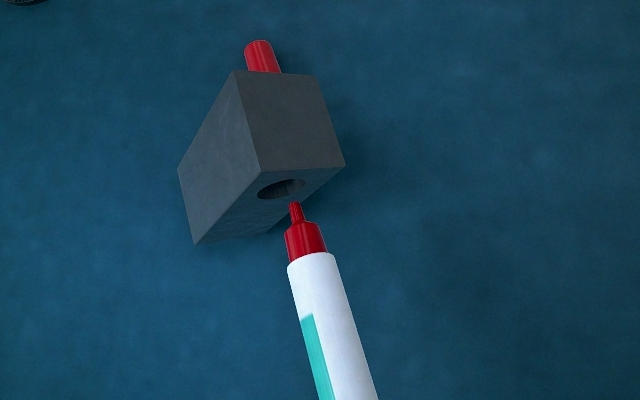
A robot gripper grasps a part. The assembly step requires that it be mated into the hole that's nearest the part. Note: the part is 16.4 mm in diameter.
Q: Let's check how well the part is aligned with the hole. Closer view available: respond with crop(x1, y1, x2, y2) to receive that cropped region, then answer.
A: crop(170, 130, 440, 400)
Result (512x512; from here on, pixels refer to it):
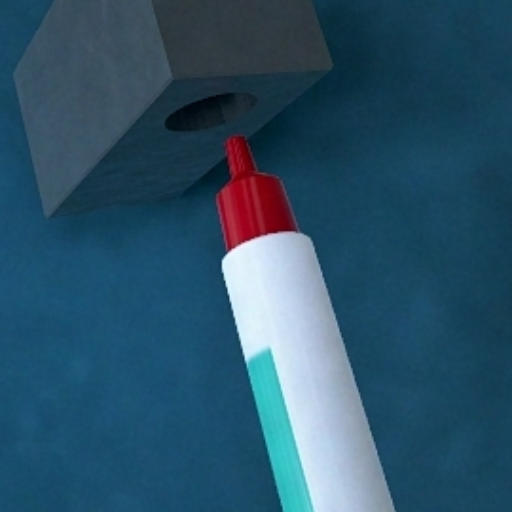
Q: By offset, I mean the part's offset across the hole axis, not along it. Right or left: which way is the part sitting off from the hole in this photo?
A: right
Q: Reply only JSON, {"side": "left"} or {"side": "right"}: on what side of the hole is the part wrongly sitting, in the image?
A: {"side": "right"}
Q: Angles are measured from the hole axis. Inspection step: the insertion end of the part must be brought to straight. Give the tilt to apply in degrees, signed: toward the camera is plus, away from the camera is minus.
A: 12°
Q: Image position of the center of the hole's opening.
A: (211, 112)
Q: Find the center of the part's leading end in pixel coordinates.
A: (235, 140)
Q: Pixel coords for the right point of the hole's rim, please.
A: (257, 99)
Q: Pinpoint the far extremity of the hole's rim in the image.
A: (215, 126)
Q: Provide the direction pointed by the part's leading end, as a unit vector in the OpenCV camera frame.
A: [-0.26, -0.85, 0.46]
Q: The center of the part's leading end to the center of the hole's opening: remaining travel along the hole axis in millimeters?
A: 6 mm
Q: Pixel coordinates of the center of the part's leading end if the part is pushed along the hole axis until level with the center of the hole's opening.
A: (225, 108)
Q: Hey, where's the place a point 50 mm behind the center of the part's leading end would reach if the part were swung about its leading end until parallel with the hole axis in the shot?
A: (313, 407)
